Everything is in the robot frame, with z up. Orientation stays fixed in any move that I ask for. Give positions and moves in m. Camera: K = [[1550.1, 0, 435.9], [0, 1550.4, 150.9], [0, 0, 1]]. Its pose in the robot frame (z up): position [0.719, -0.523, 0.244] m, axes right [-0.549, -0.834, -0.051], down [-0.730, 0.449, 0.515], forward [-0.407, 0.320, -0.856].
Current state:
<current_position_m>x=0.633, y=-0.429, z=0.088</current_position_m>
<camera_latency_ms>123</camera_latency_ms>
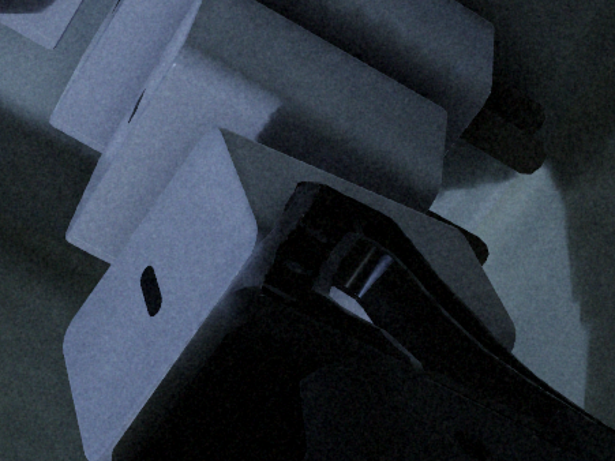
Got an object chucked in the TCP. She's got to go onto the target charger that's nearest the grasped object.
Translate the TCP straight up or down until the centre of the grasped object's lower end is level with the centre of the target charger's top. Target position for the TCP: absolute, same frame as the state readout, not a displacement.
x=0.633, y=-0.429, z=0.074
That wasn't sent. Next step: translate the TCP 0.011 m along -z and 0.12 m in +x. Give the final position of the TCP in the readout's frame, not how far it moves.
x=0.753, y=-0.429, z=0.077
